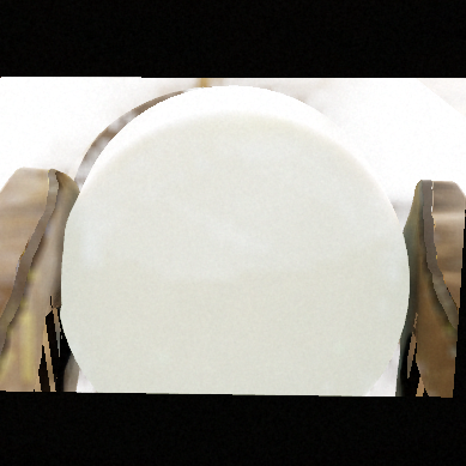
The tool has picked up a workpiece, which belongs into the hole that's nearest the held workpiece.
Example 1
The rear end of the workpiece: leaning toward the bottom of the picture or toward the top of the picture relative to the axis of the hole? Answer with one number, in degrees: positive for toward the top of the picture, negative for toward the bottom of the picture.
-1
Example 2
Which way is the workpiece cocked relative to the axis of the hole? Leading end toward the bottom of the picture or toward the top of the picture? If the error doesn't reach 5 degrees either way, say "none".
none
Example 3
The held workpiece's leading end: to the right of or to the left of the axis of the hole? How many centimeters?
right, 0.15 cm
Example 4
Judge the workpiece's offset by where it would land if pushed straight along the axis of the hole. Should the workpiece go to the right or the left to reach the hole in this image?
The left
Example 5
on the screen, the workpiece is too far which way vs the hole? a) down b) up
b
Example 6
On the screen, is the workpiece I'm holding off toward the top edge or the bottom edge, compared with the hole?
top
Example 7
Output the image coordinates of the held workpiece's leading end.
(230, 243)
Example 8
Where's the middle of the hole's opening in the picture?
(216, 256)
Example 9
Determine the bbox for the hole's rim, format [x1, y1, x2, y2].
[49, 86, 387, 419]
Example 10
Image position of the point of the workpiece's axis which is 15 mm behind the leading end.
(231, 274)
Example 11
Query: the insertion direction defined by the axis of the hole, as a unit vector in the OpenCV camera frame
[0.05, -0.16, 0.99]
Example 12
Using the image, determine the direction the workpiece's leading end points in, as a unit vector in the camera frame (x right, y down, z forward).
[0.04, -0.17, 0.98]
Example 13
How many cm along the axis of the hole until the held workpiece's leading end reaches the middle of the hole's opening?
Unclear from nearly end-on: about 0.00 to 0.40 cm. A side view would settle it.
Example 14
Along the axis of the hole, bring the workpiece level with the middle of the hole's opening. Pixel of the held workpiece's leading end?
(231, 240)
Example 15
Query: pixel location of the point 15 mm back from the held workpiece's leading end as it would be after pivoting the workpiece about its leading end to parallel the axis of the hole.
(229, 272)
